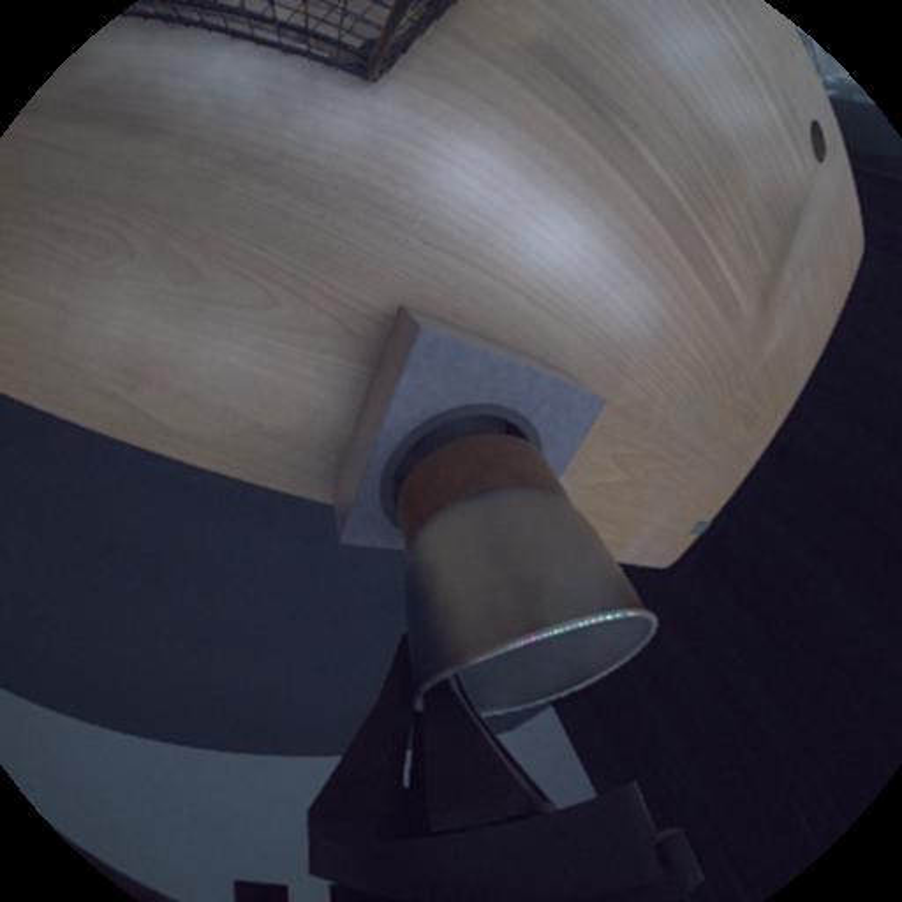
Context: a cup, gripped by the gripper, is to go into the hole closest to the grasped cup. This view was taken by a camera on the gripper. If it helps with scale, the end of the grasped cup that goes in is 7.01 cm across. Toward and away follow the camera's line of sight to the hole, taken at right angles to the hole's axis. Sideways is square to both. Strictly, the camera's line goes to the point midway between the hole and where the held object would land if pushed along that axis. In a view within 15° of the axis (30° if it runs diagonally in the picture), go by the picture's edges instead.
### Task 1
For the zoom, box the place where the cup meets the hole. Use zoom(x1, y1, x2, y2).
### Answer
zoom(240, 330, 720, 810)
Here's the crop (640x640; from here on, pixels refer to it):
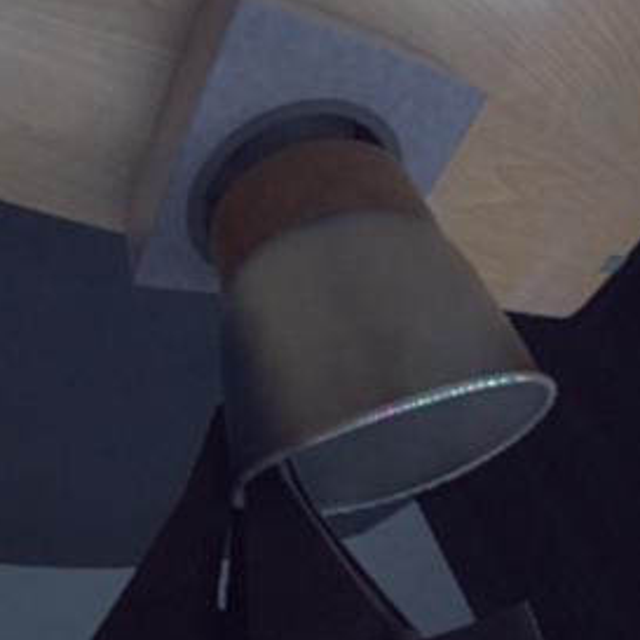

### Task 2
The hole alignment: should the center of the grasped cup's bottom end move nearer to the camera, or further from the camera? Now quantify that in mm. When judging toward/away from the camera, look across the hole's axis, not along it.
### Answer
Further, 5.8 mm

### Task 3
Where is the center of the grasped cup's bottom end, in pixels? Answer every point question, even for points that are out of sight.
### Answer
[316, 225]

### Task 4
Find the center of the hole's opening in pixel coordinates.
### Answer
[301, 202]

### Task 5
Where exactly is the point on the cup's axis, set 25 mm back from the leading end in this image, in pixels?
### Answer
[337, 284]

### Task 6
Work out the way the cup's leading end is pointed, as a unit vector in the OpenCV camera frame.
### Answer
[-0.19, -0.60, 0.78]

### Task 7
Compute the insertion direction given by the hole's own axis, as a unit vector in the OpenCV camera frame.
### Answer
[-0.31, -0.55, 0.78]

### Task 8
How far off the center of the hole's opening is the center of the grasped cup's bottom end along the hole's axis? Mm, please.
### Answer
18.8 mm

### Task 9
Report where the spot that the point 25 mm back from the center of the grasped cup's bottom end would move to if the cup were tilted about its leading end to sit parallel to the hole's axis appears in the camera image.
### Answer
[346, 279]

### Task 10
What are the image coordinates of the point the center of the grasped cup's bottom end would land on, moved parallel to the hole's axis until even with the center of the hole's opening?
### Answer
[297, 191]

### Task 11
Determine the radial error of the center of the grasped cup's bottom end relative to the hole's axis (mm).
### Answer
5.8 mm
